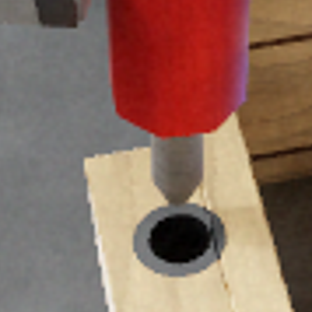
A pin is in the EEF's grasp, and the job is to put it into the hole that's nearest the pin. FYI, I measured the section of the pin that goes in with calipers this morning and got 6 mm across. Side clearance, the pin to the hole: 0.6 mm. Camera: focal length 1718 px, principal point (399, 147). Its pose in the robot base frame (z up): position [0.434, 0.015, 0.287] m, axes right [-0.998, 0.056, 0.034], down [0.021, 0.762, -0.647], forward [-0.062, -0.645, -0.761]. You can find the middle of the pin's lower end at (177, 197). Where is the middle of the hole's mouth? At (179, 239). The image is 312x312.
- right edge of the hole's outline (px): (211, 235)
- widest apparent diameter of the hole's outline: 62 px
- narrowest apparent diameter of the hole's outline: 48 px
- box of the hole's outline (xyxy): [148, 214, 210, 264]
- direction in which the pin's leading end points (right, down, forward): [-0.10, 0.67, 0.74]
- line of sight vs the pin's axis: 40.3 degrees
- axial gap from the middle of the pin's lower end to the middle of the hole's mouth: 3.1 mm
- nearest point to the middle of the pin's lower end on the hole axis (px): (178, 222)
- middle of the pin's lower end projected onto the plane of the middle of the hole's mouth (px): (179, 213)
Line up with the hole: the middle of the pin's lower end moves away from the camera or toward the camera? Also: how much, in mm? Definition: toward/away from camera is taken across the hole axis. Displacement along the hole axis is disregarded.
3.7 mm toward
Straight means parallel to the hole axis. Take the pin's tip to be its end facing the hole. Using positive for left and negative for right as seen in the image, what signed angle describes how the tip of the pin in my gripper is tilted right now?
3.8°
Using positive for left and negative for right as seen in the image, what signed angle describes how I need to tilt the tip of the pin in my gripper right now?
-3.8°
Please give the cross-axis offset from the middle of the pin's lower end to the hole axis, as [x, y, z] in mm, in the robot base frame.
[-0.2, 3.7, 0.0]
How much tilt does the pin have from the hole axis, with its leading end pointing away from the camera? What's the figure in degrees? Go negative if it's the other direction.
-1.2
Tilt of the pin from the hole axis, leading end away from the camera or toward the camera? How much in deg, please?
1.2 degrees toward
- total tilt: 4.0 degrees
